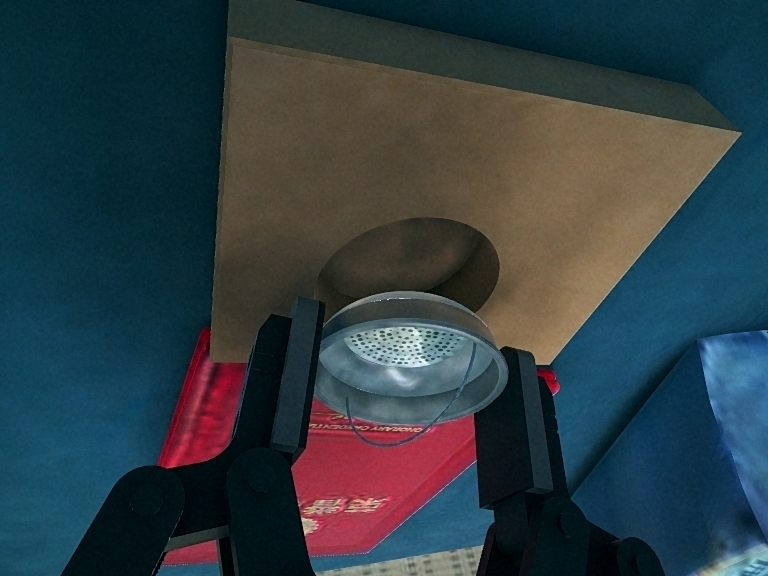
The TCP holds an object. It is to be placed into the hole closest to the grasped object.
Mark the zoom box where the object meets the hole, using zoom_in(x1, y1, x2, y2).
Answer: zoom_in(270, 100, 680, 510)
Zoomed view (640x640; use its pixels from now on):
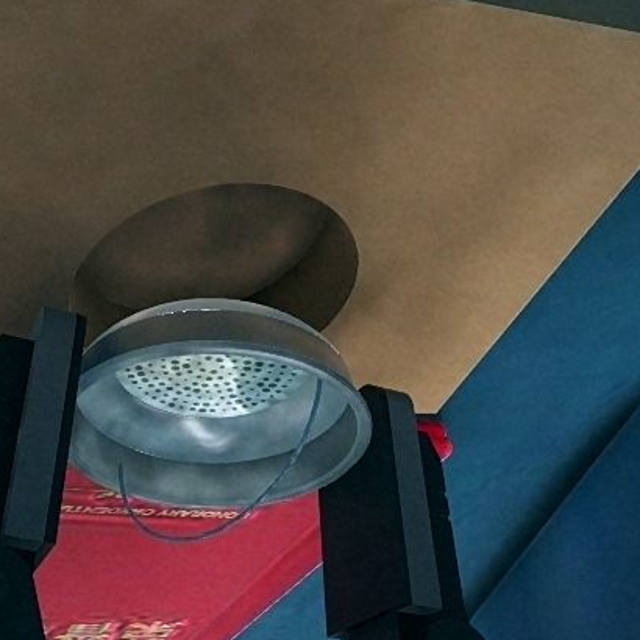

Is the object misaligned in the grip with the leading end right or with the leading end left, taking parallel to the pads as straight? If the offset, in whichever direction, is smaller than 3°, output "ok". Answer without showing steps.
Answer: ok

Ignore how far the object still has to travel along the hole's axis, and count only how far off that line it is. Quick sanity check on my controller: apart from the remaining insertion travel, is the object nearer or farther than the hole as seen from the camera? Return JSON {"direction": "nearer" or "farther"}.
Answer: {"direction": "farther"}

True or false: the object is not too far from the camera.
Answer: False

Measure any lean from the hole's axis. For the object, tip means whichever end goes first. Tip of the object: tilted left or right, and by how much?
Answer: Right by 11.3°

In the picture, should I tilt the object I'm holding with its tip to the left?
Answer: Yes

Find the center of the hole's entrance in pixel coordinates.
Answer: (215, 295)

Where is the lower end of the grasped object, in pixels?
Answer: (210, 363)

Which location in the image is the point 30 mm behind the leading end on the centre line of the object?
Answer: (210, 527)

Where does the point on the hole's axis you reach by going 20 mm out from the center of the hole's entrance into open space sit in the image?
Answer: (240, 387)

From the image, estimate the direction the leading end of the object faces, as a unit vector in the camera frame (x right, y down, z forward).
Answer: [0.02, -0.77, 0.64]

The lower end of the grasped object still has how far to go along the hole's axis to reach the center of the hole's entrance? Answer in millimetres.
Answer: 10.8 mm

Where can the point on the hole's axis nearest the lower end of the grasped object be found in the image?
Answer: (228, 342)
